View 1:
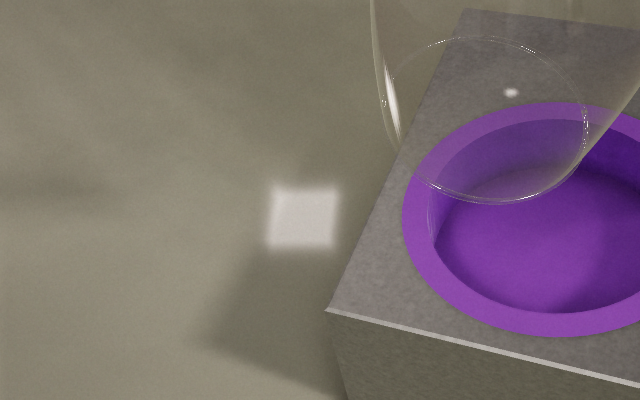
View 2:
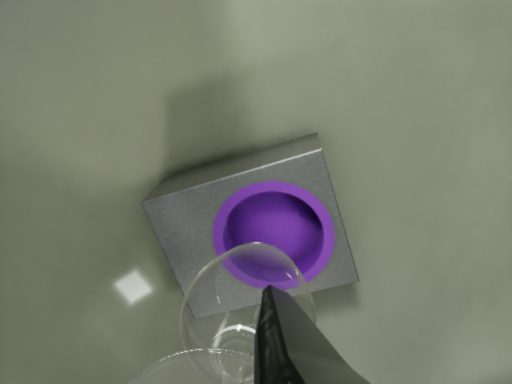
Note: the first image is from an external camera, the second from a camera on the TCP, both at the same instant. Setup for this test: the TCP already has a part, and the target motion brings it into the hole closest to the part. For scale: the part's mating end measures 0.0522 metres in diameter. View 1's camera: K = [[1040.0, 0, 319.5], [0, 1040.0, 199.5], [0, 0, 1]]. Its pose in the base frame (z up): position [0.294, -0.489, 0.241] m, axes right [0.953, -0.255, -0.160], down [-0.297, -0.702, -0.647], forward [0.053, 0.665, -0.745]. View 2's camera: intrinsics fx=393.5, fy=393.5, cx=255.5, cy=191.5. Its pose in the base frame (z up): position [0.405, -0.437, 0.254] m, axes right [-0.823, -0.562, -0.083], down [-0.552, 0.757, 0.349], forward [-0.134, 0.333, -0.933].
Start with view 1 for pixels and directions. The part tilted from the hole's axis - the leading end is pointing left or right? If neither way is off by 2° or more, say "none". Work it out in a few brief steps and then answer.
Leading end at [484, 117]
30 mm back along its center line: [508, 28]
If it were straight, that would be at [477, 13]
The difference has a component of 30.7 px right
At about 4.98 px/mm, that's 30.7 / 4.98 = 6.2 mm
Its tail end leans asin(6.2 / 30) = 12° that way, so its leading end points left
Answer: Left
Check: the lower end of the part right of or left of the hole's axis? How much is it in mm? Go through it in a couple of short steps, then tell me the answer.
Leading end at [484, 117], hole at [552, 208]
Gap along the axis ≈ 9.4 mm
Pushed straight in, it lands at [485, 145]
Its miss has a component of 65.2 px left
Scale that way ≈ 4.5 px/mm
Offset = 65.2 / 4.5 = 14.5 mm
Answer: 14.5 mm left
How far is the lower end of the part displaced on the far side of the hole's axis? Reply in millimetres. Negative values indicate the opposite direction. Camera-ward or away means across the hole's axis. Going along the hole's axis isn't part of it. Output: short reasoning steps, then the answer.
View 1: leading end at [484, 117], hole at [552, 208]
View 2: leading end at [256, 284], hole at [272, 238]
Let g be the gap along the axis, d the offset away from view 1's camera, and s the offset to the right in view 1
s ≈ -14.5 mm
In view 1 it looks 20.7 mm out along the axis: 0.64 g + 0.77 d + 0.04 s = 20.7
In view 2 it looks -6.4 mm across the axis (right is positive): -0.78 d - 0.62 s = -6.4
Solving: g = 9.5 mm, d = 19.7 mm
Answer: 19.7
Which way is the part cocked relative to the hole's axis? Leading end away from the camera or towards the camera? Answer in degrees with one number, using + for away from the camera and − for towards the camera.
8
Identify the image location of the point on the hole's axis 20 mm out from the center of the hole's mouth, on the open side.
[553, 146]
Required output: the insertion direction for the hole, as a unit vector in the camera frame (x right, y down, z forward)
[0.16, 0.65, 0.75]
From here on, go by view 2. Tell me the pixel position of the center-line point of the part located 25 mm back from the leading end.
[252, 301]
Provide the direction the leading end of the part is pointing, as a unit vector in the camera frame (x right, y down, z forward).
[0.08, -0.11, 0.99]
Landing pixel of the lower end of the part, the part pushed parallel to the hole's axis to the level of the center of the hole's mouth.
[258, 274]
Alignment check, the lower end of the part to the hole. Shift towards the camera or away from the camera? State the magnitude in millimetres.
23.8 mm towards
